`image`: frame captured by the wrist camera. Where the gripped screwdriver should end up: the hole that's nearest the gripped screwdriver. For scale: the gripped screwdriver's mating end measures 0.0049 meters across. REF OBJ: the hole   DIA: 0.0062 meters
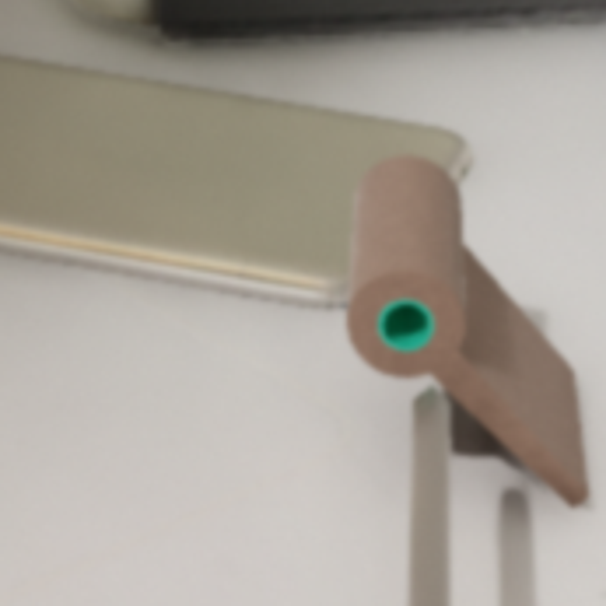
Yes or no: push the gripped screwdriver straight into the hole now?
No. Shift the gripped screwdriver 3.4 mm to the left and 3.8 mm toward the viewer. Then guide it straight in.
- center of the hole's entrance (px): (406, 325)
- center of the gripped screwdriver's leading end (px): (431, 387)
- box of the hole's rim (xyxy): [383, 304, 429, 346]
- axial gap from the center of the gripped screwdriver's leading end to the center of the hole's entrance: 10.0 mm
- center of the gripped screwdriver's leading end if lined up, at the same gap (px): (405, 360)
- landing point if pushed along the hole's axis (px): (431, 352)
